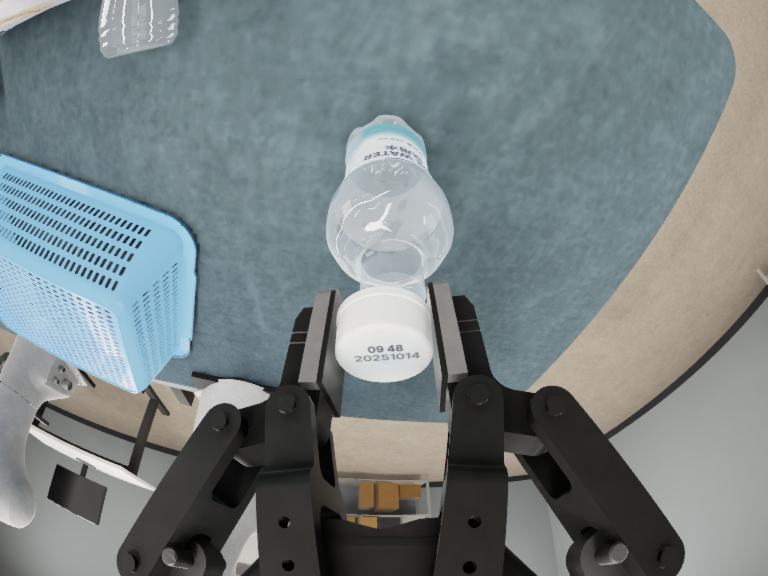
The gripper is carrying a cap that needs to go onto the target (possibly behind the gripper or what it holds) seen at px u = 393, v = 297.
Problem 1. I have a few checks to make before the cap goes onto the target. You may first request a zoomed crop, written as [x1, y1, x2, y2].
[300, 220, 490, 410]
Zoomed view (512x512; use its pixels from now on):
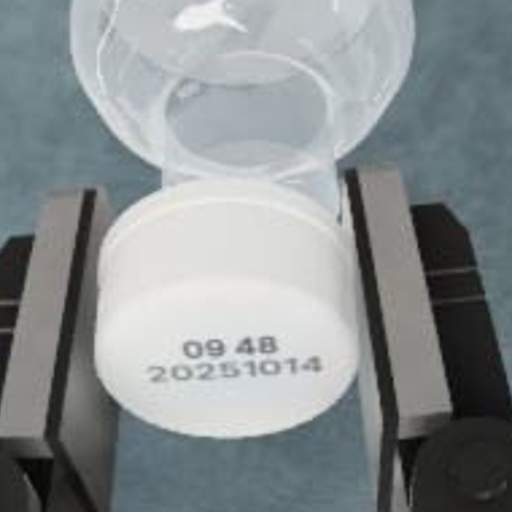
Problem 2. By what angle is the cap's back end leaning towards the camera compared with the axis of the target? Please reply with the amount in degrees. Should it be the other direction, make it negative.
2
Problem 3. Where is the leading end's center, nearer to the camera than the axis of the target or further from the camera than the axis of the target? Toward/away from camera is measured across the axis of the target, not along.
Nearer
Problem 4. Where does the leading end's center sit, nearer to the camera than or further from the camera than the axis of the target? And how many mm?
Nearer, 7.0 mm
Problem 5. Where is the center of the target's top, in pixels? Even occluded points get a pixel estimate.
(250, 208)
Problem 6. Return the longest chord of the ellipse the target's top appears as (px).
179 px
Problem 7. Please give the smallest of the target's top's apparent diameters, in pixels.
126 px
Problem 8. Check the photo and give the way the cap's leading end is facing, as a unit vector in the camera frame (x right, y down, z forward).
[0.00, -0.67, 0.74]
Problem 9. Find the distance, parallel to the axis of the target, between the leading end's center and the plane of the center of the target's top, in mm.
17.3 mm
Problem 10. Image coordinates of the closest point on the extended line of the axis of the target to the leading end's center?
(255, 306)
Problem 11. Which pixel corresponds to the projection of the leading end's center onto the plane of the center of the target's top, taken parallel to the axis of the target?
(224, 172)
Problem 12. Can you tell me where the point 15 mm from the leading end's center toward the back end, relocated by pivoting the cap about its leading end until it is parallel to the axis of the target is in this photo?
(228, 375)
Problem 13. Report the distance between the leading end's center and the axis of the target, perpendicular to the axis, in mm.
7.7 mm
